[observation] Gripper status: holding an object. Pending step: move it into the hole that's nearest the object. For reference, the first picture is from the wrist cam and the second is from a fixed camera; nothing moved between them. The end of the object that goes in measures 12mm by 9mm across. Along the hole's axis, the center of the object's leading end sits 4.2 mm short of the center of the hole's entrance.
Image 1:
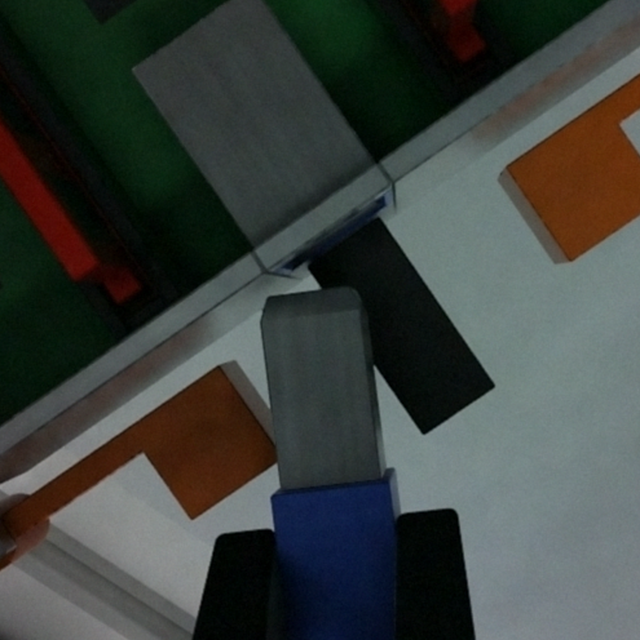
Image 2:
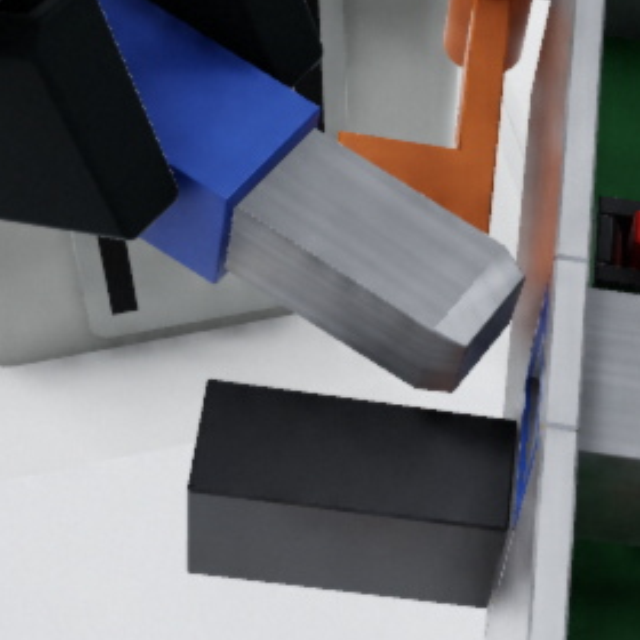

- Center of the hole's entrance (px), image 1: (336, 234)
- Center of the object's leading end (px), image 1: (312, 292)
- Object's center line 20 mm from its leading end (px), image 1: (332, 455)
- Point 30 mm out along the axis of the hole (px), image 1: (474, 437)
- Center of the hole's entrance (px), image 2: (531, 406)
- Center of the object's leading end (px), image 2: (489, 335)
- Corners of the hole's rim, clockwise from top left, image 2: (545, 310), (535, 438), (517, 503), (528, 378)
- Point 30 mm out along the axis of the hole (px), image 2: (174, 356)
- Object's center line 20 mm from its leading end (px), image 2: (297, 215)
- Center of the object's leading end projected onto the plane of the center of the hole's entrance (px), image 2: (537, 343)
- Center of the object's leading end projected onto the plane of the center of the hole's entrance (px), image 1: (292, 263)
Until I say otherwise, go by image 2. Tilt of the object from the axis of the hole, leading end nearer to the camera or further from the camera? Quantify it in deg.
14° nearer
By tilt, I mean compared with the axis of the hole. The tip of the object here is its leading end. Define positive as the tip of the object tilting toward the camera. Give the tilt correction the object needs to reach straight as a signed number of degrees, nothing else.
-14
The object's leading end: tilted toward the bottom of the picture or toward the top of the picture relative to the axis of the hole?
Down
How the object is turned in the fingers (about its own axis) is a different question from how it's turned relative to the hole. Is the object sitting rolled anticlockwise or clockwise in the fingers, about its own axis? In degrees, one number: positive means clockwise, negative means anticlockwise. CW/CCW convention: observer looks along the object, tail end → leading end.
0
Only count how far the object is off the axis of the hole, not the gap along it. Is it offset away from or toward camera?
Away
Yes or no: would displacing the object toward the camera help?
Yes
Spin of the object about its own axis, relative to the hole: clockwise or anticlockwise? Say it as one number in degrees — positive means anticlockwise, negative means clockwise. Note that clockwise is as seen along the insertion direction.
+1
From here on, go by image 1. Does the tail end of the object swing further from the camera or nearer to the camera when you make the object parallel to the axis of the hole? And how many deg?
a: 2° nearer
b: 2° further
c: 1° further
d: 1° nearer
b
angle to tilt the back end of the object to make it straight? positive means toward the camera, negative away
-2°
